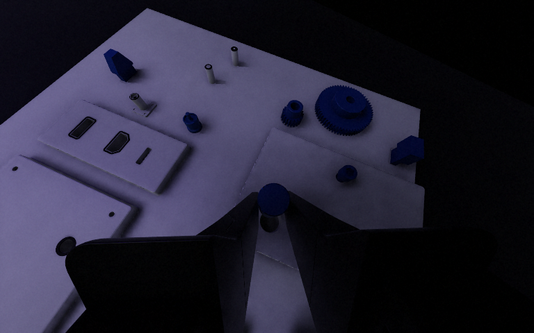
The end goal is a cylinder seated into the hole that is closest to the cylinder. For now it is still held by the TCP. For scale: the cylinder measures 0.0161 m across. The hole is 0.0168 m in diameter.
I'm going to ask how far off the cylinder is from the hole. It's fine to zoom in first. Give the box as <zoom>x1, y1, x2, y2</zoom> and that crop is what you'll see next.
<zoom>210, 150, 310, 250</zoom>
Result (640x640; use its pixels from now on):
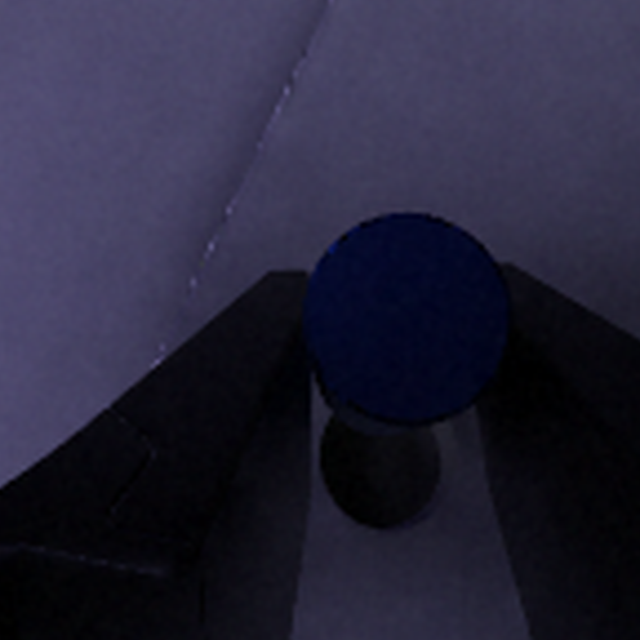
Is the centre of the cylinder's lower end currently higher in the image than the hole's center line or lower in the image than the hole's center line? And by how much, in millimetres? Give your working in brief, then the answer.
Leading end at (382, 365), hole at (389, 455)
Gap along the axis ≈ 6.4 mm
Pushed straight in, it lands at (377, 372)
Its miss has a component of 83.3 px toward the top of the picture
Scale that way ≈ 8.38 px/mm
Offset = 83.3 / 8.38 = 9.9 mm
Final answer: 9.9 mm higher
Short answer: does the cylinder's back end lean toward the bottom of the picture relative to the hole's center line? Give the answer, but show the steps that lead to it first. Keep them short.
Leading end at (382, 365)
30 mm back along its center line: (395, 340)
If it were straight, that would be at (413, 325)
The difference has a component of 15.4 px toward the bottom of the picture
At about 10.86 px/mm, that's 15.4 / 10.86 = 1.4 mm
Its back end leans asin(1.4 / 30) = 3° that way, so its leading end points toward the top of the picture
Final answer: Yes
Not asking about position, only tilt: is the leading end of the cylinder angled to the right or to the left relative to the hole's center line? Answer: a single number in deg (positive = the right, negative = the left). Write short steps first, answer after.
Leading end at (382, 365)
30 mm back along its center line: (395, 340)
If it were straight, that would be at (413, 325)
The difference has a component of 18.1 px to the left
At about 10.67 px/mm, that's 18.1 / 10.67 = 1.7 mm
Its back end leans asin(1.7 / 30) = 3° that way, so its leading end points to the right
Final answer: 3
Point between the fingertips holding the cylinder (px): (374, 317)
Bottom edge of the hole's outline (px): (389, 530)
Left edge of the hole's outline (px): (319, 455)
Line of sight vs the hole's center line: 6°
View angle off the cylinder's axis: 5°
